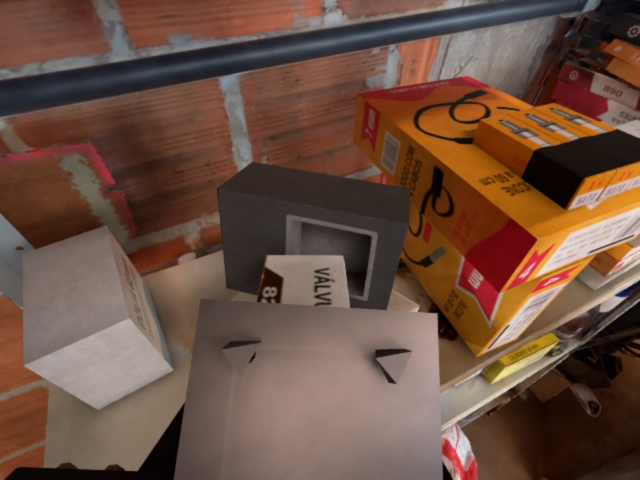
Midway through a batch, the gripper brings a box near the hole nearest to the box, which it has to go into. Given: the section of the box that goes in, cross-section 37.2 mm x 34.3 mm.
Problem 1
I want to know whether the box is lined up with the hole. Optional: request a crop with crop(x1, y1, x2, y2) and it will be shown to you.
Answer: crop(220, 160, 420, 360)
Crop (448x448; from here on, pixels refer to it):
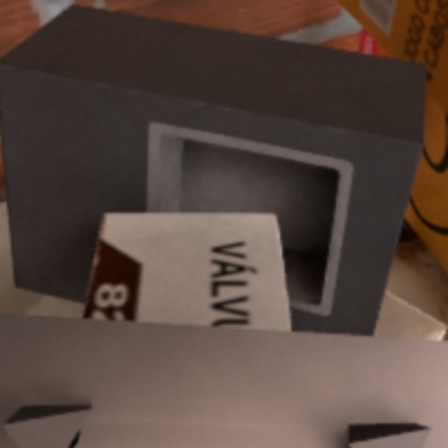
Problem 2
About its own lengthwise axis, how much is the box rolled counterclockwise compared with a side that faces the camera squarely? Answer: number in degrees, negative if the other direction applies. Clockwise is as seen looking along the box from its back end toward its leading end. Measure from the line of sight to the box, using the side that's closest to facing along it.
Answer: 3
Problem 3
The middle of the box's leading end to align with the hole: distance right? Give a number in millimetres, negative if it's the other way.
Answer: 5.4
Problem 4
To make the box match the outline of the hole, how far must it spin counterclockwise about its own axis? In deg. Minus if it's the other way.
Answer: -5
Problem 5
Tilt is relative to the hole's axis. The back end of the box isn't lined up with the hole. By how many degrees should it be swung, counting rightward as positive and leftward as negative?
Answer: -14°
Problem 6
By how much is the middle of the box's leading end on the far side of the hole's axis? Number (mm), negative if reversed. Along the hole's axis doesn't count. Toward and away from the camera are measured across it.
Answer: 6.3
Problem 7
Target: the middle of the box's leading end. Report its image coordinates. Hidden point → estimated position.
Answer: (195, 276)
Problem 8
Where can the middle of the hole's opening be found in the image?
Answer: (243, 223)
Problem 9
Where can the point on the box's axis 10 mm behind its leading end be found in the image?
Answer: (194, 307)
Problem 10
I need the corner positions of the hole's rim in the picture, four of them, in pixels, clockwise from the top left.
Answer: (160, 133), (347, 169), (319, 306), (155, 268)
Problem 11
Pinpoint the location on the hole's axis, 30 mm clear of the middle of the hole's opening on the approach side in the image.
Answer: (210, 308)
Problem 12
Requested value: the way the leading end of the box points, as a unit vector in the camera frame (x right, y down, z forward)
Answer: [-0.01, -0.53, 0.85]
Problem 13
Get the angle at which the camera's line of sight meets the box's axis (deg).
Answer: 39 degrees
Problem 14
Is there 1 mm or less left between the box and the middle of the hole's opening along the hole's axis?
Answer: no
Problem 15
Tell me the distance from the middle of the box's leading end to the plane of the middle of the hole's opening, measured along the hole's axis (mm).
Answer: 16.0 mm
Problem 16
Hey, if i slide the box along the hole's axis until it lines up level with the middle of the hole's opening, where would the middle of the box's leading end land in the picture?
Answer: (214, 234)
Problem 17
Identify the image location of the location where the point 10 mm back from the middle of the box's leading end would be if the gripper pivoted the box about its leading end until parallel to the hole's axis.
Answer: (182, 306)
